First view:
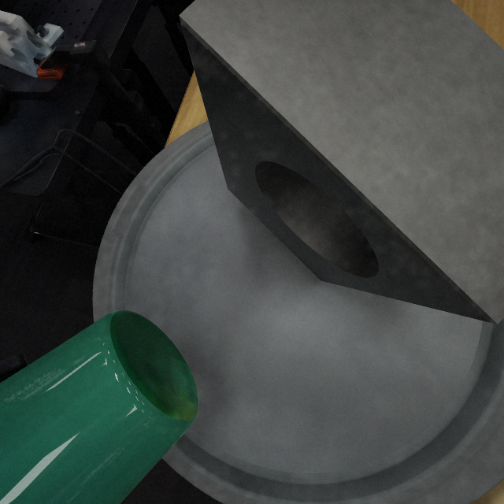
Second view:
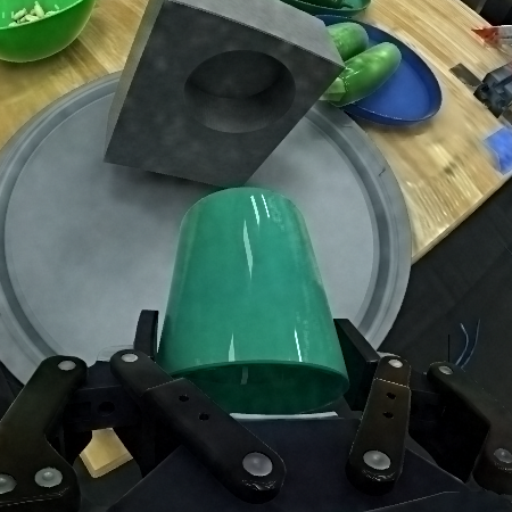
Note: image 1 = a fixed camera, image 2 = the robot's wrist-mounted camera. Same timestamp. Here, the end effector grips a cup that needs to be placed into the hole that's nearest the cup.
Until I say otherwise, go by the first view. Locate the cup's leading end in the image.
(161, 357)
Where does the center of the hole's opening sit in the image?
(309, 223)
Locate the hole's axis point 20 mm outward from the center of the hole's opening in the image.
(276, 256)
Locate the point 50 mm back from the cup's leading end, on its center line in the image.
(61, 441)
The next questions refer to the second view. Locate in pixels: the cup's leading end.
(243, 225)
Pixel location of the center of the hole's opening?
(240, 95)
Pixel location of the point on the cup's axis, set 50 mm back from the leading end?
(247, 322)
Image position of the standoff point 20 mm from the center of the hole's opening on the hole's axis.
(244, 118)
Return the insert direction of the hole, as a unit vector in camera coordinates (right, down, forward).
[0.00, -0.93, 0.37]
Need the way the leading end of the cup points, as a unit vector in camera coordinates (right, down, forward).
[0.07, -0.87, 0.49]
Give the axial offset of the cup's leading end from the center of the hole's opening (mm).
86.8 mm
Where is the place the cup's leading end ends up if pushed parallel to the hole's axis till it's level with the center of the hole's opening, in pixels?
(228, 100)
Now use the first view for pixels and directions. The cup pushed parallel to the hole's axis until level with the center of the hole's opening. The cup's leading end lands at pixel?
(298, 219)
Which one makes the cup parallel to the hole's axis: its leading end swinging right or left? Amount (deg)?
Left, 5.8°
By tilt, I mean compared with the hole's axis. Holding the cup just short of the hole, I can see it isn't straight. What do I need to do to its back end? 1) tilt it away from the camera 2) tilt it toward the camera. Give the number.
1
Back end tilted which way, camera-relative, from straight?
Toward the camera.
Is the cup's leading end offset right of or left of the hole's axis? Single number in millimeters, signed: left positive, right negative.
4.7
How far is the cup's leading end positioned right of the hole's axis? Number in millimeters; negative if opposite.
-4.7
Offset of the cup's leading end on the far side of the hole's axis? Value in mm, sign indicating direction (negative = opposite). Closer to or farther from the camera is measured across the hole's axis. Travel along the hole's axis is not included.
6.1
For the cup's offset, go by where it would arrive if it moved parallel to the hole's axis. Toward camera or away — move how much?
6.1 mm toward the camera.
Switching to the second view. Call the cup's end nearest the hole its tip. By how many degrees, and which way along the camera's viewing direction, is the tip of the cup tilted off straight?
8.3° away from the camera
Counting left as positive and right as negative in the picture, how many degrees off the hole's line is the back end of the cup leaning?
1.8°
